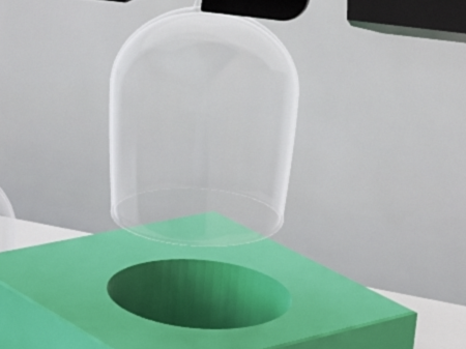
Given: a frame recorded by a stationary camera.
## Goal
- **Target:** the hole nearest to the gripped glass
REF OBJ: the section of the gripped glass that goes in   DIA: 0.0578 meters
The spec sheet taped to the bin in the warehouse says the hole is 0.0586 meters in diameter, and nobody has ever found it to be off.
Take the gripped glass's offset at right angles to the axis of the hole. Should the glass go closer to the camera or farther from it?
Closer

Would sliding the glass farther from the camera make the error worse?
Yes

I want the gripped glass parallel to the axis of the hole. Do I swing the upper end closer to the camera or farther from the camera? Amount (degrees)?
0°

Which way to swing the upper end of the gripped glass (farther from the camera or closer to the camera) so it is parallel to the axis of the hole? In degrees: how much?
0°

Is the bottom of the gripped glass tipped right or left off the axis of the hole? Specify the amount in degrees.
Right, 1°

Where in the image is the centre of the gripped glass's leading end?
x=197, y=216

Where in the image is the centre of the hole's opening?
x=199, y=292

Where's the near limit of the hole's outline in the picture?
x=196, y=328

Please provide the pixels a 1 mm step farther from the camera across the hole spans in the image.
1.2

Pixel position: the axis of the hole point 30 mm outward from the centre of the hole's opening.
x=207, y=203

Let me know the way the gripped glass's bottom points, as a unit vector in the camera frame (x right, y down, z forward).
[-0.08, 0.94, 0.32]

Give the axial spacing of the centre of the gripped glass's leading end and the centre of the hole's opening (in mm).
23.7 mm

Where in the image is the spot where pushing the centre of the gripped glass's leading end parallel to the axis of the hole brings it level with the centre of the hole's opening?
x=191, y=286

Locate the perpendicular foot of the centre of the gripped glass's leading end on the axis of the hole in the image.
x=205, y=222
